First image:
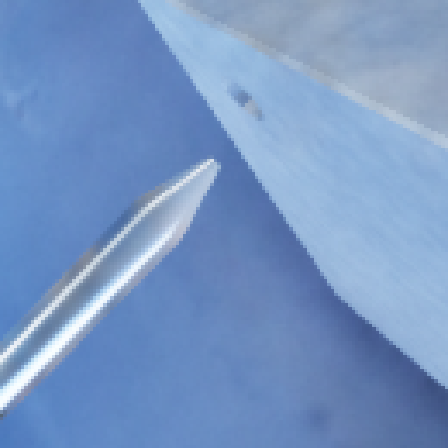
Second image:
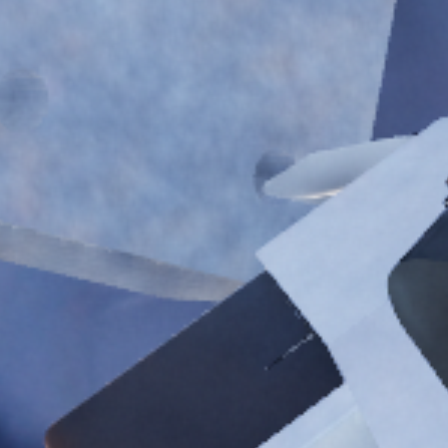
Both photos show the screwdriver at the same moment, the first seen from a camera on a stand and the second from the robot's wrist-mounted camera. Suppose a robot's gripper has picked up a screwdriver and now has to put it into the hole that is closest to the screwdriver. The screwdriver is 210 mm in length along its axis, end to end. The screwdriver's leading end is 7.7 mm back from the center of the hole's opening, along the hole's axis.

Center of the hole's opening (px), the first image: (241, 97)
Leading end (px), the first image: (215, 161)
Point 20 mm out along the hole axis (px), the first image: (103, 220)
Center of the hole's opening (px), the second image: (276, 177)
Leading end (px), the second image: (267, 188)
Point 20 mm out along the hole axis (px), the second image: (396, 178)
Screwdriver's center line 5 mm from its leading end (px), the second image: (299, 183)
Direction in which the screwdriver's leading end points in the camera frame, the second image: [-0.83, 0.12, 0.55]
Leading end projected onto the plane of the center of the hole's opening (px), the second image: (222, 188)
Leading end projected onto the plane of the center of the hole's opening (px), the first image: (275, 107)
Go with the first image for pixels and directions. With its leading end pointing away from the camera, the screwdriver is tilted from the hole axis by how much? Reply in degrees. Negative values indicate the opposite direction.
-6
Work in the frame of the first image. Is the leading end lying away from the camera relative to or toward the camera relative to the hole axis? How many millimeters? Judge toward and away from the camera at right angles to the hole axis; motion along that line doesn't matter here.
Toward, 7.4 mm
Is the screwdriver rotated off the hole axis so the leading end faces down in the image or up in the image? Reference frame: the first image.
Up
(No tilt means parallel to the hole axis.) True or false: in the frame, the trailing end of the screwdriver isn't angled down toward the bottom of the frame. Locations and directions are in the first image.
False
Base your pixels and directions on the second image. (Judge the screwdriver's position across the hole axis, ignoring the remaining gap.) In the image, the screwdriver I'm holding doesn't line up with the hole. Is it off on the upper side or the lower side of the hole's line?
lower
